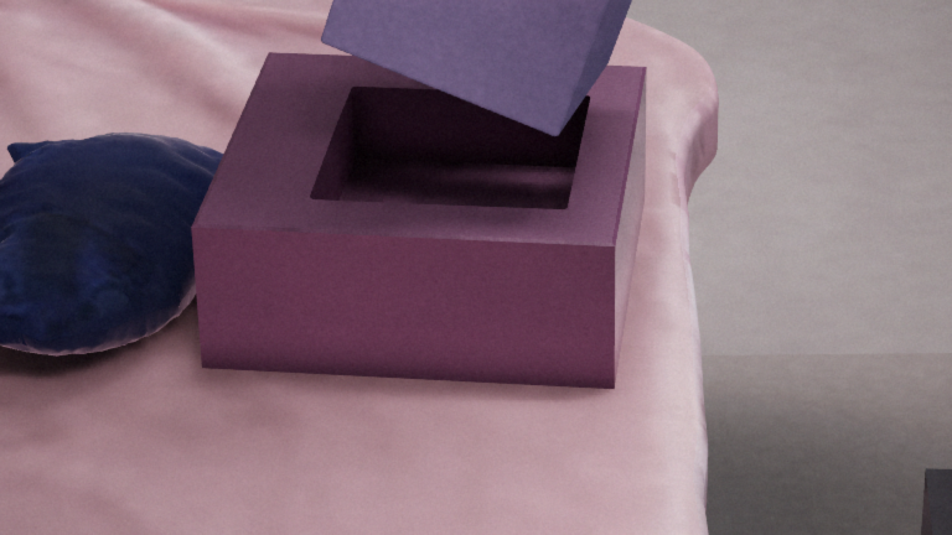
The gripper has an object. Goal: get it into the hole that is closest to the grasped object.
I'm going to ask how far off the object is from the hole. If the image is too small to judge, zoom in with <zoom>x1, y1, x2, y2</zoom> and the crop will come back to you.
<zoom>170, 0, 700, 530</zoom>
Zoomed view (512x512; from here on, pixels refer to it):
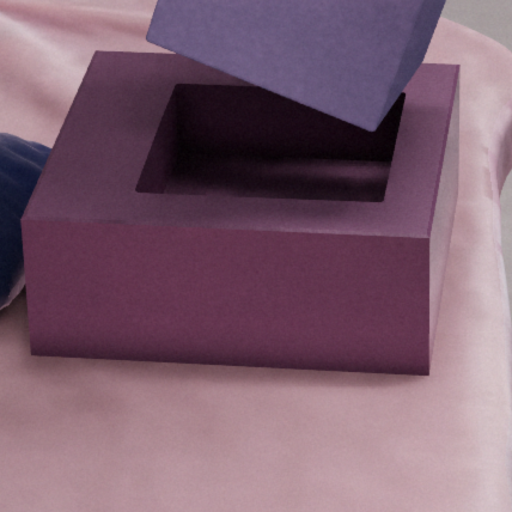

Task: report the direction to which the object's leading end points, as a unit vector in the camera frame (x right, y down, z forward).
[-0.32, 0.86, 0.41]

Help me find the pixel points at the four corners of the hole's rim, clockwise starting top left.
(174, 83), (406, 92), (383, 203), (133, 192)

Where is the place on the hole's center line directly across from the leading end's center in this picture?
(272, 51)

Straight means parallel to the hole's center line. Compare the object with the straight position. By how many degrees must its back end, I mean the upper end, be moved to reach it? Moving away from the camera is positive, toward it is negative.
-3.8°

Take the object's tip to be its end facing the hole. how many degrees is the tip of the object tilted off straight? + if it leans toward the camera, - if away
+3.8°

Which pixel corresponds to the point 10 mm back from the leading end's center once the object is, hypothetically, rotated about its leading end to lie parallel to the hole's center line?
(287, 22)

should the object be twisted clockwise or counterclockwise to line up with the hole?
counterclockwise

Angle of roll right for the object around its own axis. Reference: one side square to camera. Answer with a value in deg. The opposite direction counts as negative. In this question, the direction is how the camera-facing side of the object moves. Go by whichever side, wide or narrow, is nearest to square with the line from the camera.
-7.6

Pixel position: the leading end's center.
(287, 53)

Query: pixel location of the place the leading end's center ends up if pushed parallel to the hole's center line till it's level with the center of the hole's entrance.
(289, 142)

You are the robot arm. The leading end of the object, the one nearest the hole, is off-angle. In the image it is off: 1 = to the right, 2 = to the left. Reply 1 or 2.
2

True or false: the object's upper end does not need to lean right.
true

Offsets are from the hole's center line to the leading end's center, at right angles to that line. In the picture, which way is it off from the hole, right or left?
right

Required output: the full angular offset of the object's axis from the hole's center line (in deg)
19.8
